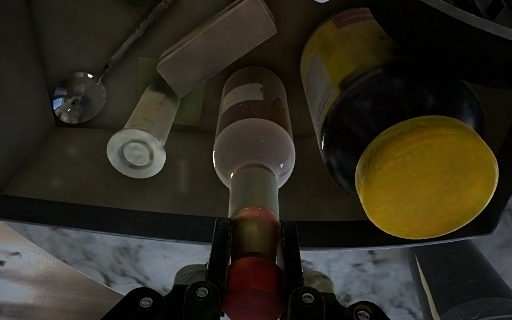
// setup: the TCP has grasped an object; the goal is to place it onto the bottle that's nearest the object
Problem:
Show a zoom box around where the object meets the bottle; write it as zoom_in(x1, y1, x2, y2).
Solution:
zoom_in(220, 220, 320, 320)
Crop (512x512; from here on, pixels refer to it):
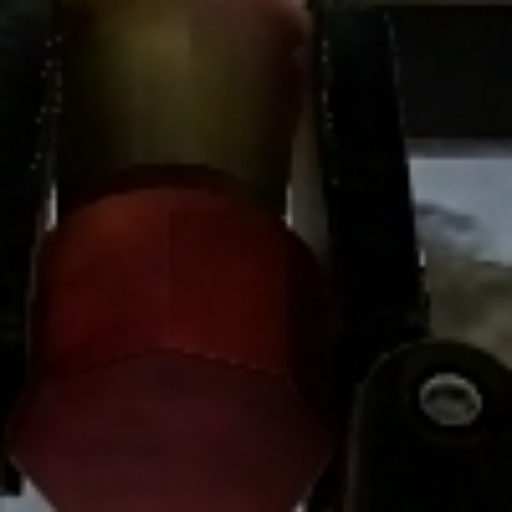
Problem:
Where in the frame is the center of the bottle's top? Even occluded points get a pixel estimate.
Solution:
(171,243)
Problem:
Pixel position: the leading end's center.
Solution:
(174,290)
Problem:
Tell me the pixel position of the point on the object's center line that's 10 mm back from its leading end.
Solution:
(171,398)
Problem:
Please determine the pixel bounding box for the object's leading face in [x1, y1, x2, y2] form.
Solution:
[25, 189, 322, 383]
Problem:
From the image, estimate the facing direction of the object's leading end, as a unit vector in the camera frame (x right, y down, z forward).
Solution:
[0.02, -0.58, 0.82]
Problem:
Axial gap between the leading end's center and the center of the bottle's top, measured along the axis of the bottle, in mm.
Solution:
5 mm
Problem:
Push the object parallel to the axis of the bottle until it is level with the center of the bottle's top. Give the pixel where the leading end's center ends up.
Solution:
(174,242)
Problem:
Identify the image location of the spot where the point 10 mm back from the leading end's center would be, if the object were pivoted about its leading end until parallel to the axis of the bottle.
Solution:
(174,394)
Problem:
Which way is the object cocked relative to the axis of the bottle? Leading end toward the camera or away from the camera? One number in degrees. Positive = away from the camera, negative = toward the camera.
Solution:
-2.7
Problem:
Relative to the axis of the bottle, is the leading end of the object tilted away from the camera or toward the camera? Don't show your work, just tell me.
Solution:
toward
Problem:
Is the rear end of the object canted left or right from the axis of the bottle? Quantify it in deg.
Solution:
1.0° left
